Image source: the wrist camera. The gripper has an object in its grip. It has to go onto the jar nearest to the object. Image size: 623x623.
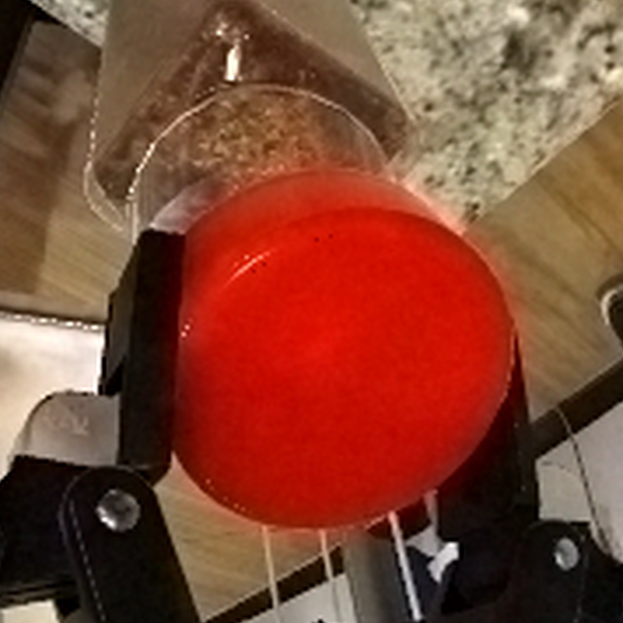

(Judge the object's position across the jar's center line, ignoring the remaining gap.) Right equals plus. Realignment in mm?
-5 mm
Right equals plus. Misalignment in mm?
5 mm
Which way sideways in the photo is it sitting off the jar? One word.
right
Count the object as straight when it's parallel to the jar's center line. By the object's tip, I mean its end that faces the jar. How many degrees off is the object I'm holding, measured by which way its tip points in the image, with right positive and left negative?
-9°
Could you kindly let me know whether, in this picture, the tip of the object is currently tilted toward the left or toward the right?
The tip is tilted toward the left.
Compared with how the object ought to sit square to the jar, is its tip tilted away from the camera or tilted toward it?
Away from the camera
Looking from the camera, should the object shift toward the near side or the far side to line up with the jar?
Near side
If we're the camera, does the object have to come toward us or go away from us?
toward us
